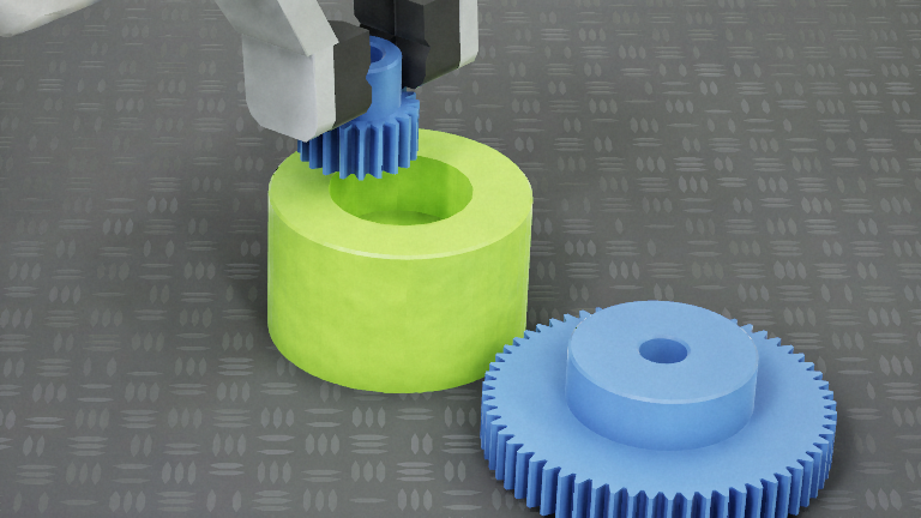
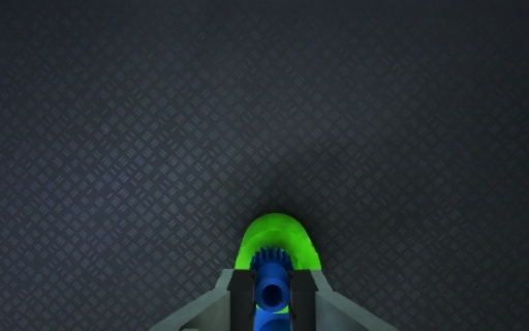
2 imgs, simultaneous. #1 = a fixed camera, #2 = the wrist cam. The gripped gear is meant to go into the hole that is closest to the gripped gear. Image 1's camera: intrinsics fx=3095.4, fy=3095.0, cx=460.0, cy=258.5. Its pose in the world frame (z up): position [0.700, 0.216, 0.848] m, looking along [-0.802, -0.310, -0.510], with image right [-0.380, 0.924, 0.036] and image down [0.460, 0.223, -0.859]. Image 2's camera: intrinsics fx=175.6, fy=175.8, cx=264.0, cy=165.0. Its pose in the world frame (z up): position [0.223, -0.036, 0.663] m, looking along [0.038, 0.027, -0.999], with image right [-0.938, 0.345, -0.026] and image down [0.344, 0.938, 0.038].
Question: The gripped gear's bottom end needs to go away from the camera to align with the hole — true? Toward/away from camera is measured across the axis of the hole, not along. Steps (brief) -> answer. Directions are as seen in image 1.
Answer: Image 1: leading end at [357, 150], hole at [400, 189]
Image 2: leading end at [271, 265], hole at [277, 272]
Let g be the gap along the axis, d the offset away from image 1's camera, and s the offset to the right in image 1
s ≈ -8.1 mm
In image 1 it looks 6.8 mm out along the axis: 0.87 g + 0.49 d = 6.8
In image 2 it looks -3.0 mm out along the axis: 0.55 g - 0.52 d + 0.65 s = -3.0
Solving: g = 6.4 mm, d = 2.5 mm
So: No
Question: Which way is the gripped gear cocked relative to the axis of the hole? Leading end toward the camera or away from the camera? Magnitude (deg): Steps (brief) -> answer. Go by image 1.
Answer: Leading end at [357, 150]
10 mm back along its center line: [358, 102]
If it were straight, that would be at [358, 102]
The difference has a component of 0.2 px away from the camera
At about 2.56 px/mm, that's 0.2 / 2.56 = 0.1 mm
Its back end leans asin(0.1 / 10) = 1° that way, so its leading end points toward the camera
So: Toward, 1°
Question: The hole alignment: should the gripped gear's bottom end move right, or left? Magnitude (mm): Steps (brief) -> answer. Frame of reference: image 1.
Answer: Leading end at [357, 150], hole at [400, 189]
Gap along the axis ≈ 6.4 mm
Pushed straight in, it lands at [357, 181]
Its miss has a component of 43.9 px left
Scale that way ≈ 5.41 px/mm
Offset = 43.9 / 5.41 = 8.1 mm
So: Right, 8.1 mm
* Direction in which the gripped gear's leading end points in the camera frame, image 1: [-0.03, 0.86, 0.50]
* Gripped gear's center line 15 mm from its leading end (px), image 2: [271, 286]
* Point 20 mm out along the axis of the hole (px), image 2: [280, 300]
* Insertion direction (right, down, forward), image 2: [0.03, -0.04, 1.00]
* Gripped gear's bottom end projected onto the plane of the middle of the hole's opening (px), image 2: [271, 258]
